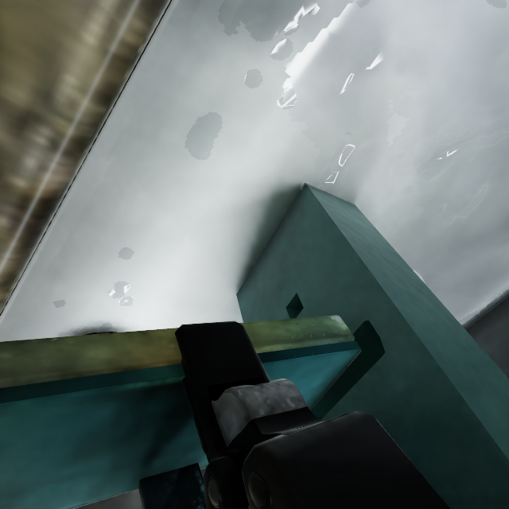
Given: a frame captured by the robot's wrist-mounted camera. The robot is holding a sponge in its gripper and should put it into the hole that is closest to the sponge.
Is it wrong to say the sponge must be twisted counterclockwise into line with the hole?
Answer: No

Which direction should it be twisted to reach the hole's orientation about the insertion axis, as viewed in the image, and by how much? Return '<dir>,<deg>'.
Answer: counterclockwise,2.1

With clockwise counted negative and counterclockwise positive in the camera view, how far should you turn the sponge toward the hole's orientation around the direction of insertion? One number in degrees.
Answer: +2.1°

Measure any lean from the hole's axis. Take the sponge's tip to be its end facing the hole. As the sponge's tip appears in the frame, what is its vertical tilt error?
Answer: Tip tilted up

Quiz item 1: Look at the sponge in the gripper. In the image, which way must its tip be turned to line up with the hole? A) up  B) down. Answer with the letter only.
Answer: B

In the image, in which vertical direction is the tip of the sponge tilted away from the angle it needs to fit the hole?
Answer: Up

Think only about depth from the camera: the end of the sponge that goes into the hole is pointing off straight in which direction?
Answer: Away from the camera

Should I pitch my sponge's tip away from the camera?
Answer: No.

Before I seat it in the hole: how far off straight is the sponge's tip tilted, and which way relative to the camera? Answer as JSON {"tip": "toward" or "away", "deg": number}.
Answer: {"tip": "away", "deg": 3.1}

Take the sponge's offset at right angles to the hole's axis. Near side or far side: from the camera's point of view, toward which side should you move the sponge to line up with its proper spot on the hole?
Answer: Far side
